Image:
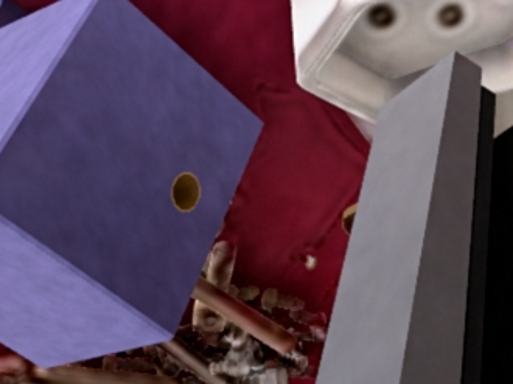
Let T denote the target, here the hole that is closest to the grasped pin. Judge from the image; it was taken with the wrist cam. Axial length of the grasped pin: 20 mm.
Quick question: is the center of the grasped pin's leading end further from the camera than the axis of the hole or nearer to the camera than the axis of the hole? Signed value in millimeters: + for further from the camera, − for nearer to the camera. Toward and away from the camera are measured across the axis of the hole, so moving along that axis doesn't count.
6.2
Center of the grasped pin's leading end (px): [348, 224]
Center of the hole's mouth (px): [186, 192]
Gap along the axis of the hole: 19.1 mm

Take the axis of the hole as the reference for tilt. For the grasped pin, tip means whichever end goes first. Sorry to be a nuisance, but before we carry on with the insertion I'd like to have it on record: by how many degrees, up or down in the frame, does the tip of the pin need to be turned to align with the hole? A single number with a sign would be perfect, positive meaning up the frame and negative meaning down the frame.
+11°

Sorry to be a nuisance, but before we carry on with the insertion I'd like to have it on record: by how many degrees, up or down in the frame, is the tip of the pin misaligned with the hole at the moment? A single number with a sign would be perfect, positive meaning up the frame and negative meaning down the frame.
-11°
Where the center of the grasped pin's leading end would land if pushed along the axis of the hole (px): [237, 254]
